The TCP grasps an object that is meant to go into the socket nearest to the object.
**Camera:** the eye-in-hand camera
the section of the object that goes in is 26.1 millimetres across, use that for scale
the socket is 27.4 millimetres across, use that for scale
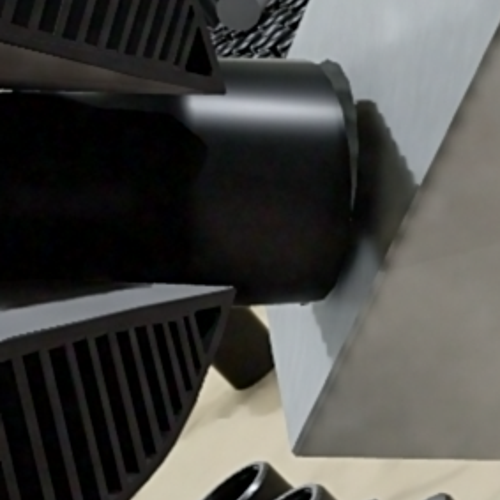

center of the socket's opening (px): [314, 182]
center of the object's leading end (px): [308, 181]
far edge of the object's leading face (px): [269, 177]
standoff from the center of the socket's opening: 2.5 mm
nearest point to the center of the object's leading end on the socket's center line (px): [292, 179]
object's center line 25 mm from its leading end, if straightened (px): [59, 155]
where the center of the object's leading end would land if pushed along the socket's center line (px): [330, 184]

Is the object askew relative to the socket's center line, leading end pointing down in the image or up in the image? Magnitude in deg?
up, 7°

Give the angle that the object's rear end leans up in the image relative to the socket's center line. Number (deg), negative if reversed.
-7

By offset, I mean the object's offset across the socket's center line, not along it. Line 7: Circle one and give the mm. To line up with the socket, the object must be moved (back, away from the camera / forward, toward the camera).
Back, away from the camera, 5.6 mm

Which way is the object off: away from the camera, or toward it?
toward
